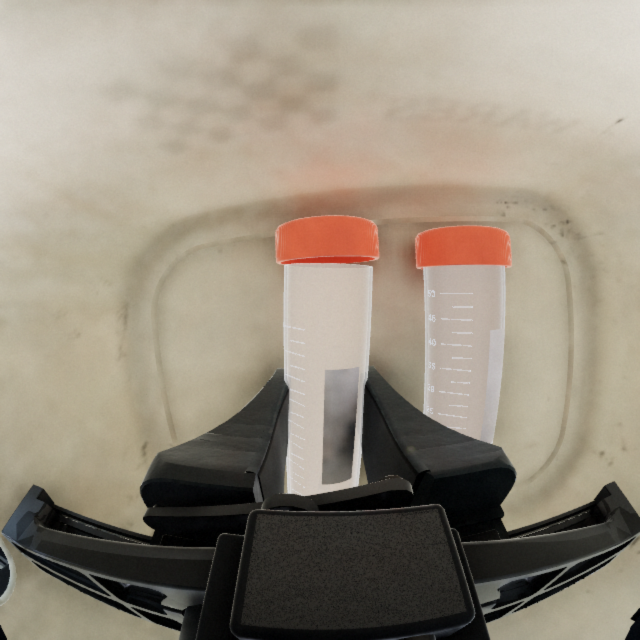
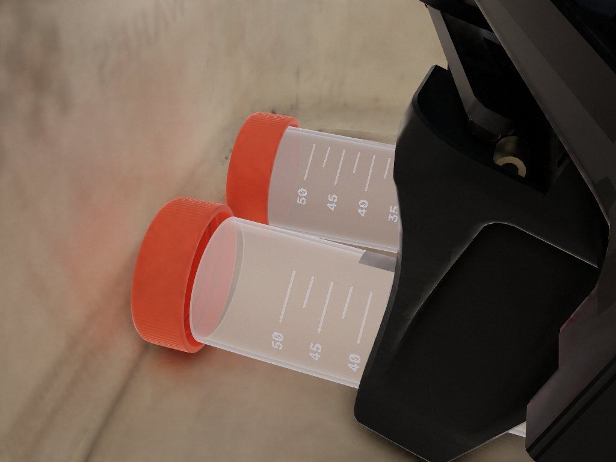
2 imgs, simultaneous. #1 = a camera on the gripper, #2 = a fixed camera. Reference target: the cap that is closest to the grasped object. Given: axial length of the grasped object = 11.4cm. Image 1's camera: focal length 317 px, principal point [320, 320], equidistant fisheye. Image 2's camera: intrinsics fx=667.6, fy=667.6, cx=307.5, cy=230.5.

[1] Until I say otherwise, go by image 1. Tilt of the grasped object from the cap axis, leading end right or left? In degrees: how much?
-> right, 4°
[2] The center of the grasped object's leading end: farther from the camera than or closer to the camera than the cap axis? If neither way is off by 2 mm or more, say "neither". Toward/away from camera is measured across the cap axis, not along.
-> neither
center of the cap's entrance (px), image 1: [327, 260]
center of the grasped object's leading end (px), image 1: [328, 266]
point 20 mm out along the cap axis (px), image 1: [330, 319]
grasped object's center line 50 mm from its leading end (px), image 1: [325, 406]
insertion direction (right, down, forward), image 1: [-0.05, -0.99, -0.10]
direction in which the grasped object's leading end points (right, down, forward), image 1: [0.02, -0.99, -0.12]
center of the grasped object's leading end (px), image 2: [219, 279]
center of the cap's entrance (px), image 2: [211, 278]
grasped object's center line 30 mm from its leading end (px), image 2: [343, 313]
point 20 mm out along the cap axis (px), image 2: [294, 296]
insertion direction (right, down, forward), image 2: [-0.96, -0.19, 0.18]
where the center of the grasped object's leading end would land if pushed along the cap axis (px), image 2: [211, 277]
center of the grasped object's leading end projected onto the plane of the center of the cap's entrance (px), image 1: [328, 260]
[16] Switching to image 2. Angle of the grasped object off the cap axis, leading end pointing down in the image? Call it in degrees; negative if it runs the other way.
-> -3
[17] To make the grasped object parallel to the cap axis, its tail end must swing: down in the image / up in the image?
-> up
